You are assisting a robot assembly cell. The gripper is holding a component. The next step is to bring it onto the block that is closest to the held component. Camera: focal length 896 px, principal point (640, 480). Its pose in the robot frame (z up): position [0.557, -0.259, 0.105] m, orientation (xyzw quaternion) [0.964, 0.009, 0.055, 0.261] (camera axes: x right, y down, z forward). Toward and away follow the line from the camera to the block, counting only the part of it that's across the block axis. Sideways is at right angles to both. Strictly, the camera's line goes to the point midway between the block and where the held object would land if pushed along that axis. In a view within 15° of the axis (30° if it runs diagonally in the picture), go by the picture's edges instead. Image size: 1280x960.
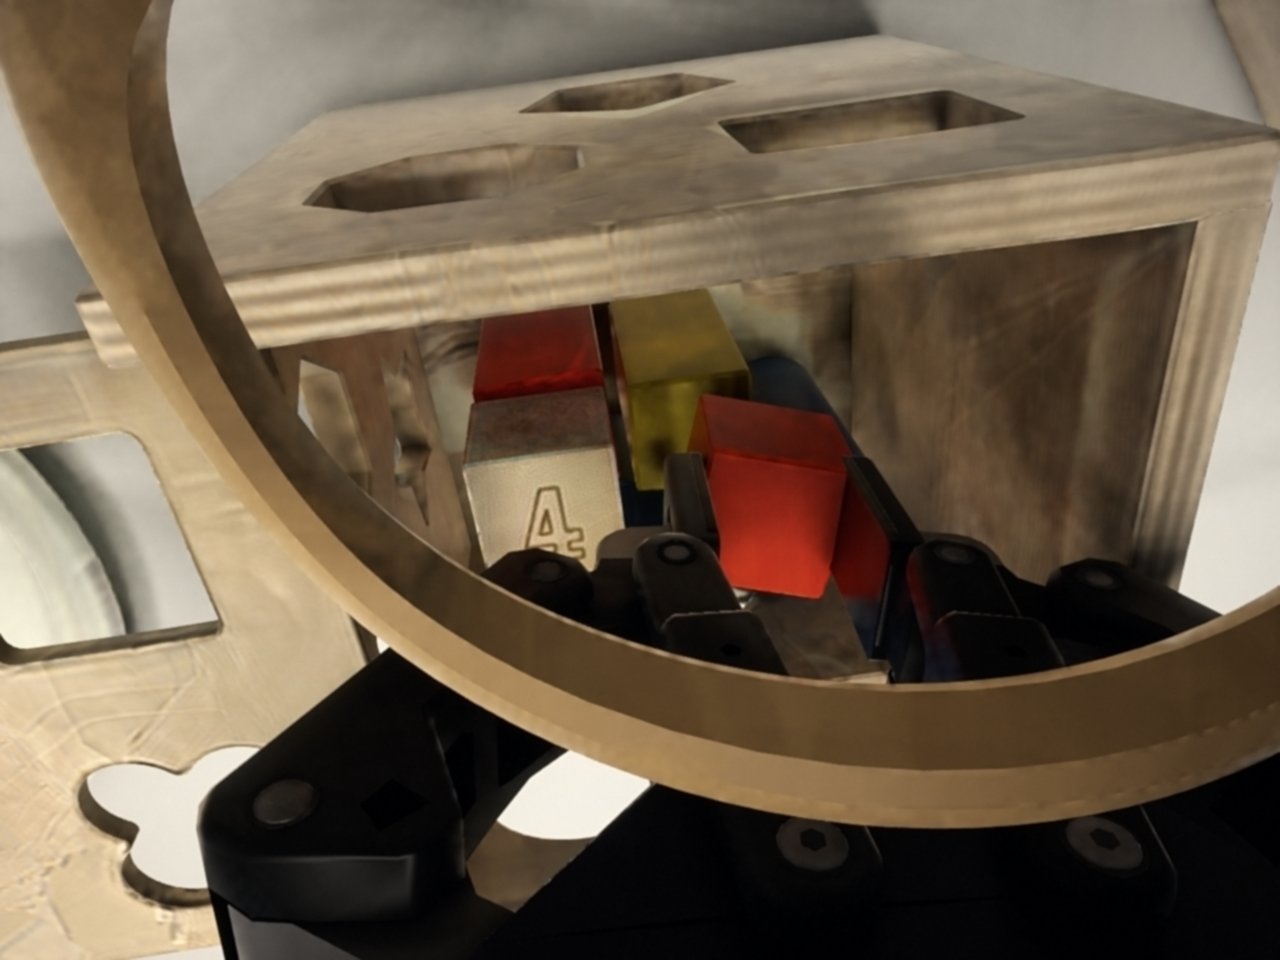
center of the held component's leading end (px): (750, 463)
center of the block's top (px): (693, 434)
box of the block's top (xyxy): [625, 369, 755, 495]
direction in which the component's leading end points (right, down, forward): [-0.02, -0.46, 0.89]
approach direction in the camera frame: [-0.10, -0.50, 0.86]
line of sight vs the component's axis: 28°
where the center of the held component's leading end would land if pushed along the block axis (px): (737, 432)
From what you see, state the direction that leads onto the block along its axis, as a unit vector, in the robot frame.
[0.00, 0.00, -1.00]
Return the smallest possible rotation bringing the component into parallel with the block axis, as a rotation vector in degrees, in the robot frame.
[3, 5, 0]
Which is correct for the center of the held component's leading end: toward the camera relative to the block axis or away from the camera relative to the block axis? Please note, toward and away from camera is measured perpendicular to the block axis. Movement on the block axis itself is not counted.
away
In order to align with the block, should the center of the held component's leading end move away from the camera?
no
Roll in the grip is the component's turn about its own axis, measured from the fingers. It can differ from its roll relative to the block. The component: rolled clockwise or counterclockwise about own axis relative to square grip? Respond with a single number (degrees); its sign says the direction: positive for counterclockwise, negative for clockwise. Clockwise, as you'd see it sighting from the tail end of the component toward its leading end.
-9
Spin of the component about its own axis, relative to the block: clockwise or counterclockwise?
clockwise
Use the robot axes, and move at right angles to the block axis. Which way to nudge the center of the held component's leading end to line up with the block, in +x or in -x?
-x
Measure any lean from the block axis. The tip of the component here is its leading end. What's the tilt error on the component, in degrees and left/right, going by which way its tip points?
4° right
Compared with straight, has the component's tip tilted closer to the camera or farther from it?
Farther from the camera.
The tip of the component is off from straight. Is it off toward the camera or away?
away
